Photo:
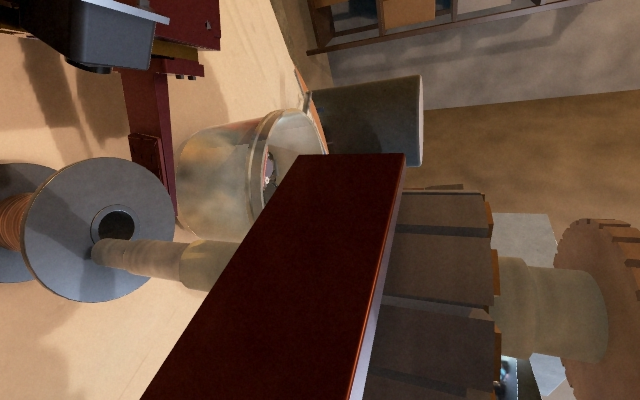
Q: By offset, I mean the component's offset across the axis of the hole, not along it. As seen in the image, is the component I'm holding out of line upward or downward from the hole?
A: downward

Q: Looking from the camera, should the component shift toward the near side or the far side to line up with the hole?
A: Far side

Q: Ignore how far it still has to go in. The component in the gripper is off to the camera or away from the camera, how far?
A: To the camera, 4.8 mm.

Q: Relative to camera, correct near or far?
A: Far
